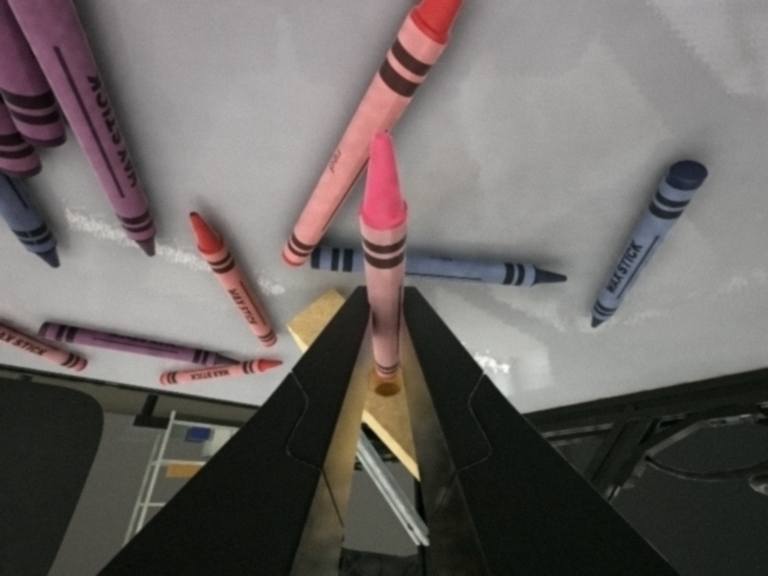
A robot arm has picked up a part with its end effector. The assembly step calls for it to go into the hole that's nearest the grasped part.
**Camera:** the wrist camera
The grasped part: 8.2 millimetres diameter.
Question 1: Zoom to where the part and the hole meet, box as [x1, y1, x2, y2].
[340, 320, 440, 420]
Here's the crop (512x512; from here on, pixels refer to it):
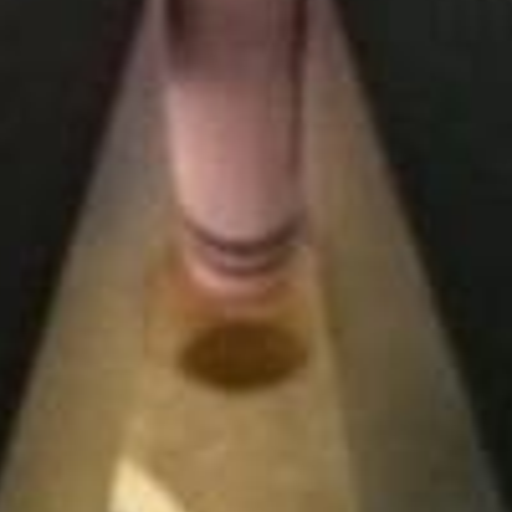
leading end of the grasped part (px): (243,252)
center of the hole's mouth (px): (239,301)
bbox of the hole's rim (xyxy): [149, 214, 330, 392]
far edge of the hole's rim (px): (233,213)
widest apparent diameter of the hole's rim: 183 px
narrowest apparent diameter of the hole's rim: 178 px
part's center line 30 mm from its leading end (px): (239,69)
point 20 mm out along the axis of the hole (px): (232,199)
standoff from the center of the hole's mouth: 1.2 mm
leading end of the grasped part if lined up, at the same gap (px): (239,296)
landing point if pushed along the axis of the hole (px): (244,258)

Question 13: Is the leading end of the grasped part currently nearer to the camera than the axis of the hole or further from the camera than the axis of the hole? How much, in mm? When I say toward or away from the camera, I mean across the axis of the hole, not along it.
further, 3.0 mm
